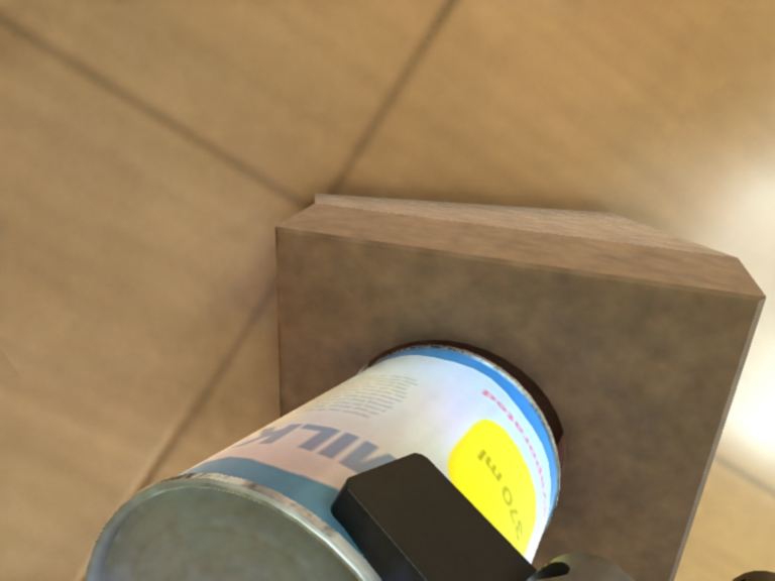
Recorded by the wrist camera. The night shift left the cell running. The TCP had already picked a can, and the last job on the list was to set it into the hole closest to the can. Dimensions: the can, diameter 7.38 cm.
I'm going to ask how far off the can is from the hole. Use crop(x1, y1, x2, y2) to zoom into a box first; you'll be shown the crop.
crop(230, 201, 610, 581)
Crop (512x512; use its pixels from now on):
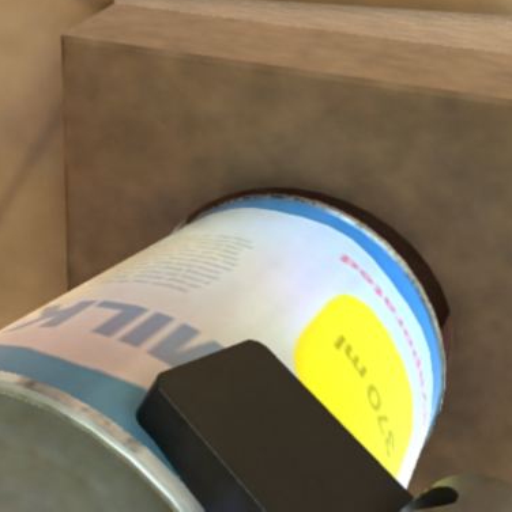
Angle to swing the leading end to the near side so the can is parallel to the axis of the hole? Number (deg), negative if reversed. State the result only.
+10
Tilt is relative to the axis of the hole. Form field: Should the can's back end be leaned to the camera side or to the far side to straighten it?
The back end should be leaned 10° to the far side.
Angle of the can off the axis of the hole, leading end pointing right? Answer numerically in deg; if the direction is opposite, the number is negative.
+11
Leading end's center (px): x=285, y=346
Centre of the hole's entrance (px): x=293, y=325
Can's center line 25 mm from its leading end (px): x=244, y=392
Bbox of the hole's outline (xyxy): [149, 188, 453, 448]
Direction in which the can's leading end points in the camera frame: [0.42, -0.14, 0.90]
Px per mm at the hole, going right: 4.1
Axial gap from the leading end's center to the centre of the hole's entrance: 10 mm
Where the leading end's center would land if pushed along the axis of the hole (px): x=293, y=321
